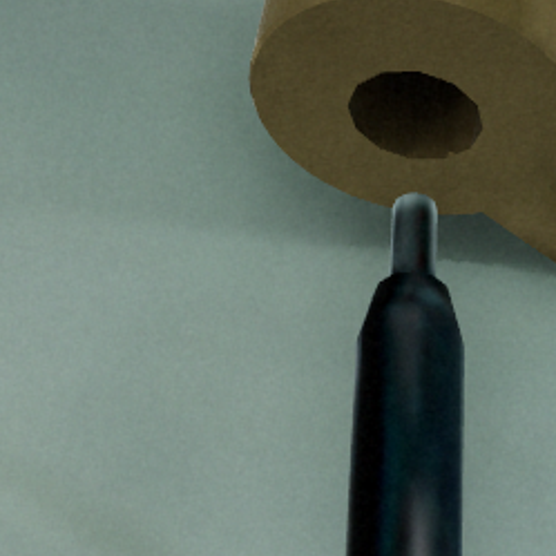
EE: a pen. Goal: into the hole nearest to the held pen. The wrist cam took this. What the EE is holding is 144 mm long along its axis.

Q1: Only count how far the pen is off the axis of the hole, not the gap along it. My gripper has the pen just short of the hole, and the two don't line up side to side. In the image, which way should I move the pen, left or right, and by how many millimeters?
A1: Left, 1.7 mm

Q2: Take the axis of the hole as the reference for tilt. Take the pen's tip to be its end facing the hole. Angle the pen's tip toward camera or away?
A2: toward

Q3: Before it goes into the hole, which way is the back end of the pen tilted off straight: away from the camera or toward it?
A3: The back end is tilted 10.4° toward the camera.

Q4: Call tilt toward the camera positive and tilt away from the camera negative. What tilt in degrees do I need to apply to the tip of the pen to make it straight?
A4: +10.4°

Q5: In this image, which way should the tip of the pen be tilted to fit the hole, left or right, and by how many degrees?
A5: Right, 6.6 degrees
